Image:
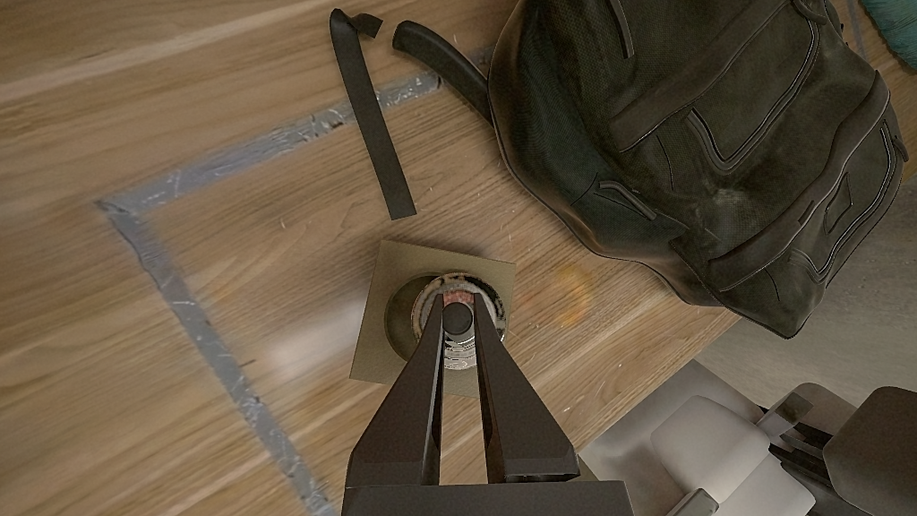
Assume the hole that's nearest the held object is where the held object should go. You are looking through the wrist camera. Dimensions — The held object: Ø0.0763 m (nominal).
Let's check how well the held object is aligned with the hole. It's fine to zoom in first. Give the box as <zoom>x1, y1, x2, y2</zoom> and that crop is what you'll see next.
<zoom>330, 230, 550, 450</zoom>
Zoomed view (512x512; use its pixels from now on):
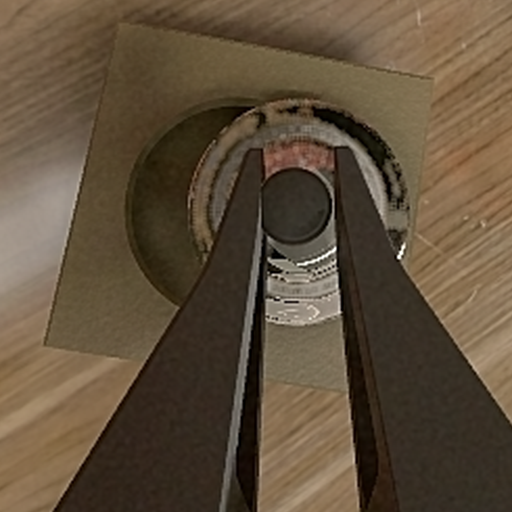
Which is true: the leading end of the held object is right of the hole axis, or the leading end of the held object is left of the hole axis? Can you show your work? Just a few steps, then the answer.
Leading end at (298, 208), hole at (236, 206)
Gap along the axis ≈ 8.7 mm
Pushed straight in, it lands at (296, 209)
Its miss has a component of 59.6 px right
Scale that way ≈ 2.81 px/mm
Offset = 59.6 / 2.81 = 21.2 mm
=> right
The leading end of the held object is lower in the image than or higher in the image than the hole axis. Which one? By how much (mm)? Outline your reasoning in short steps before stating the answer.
Leading end at (298, 208), hole at (236, 206)
Gap along the axis ≈ 8.7 mm
Pushed straight in, it lands at (296, 209)
Its miss has a component of 3.0 px down in the image
Scale that way ≈ 2.86 px/mm
Offset = 3.0 / 2.86 = 1.0 mm
=> 1.0 mm lower
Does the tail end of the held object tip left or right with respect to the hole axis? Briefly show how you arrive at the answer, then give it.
Leading end at (298, 208)
50 mm back along its center line: (297, 208)
If it were straight, that would be at (317, 205)
The difference has a component of 20.2 px left
At about 3.55 px/mm, that's 20.2 / 3.55 = 5.7 mm
Its tail end leans asin(5.7 / 50) = 7° that way, so its leading end points right
=> left
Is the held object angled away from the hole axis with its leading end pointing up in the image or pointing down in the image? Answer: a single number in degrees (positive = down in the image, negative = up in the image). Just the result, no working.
-1
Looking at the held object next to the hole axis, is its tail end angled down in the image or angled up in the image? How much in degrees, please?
1 deg down
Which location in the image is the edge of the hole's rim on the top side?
(238, 97)
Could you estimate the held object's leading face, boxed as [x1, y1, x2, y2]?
[189, 99, 409, 324]
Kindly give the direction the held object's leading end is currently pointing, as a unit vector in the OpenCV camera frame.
[0.01, 0.19, 0.98]
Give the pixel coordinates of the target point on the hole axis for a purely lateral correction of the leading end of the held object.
(237, 205)
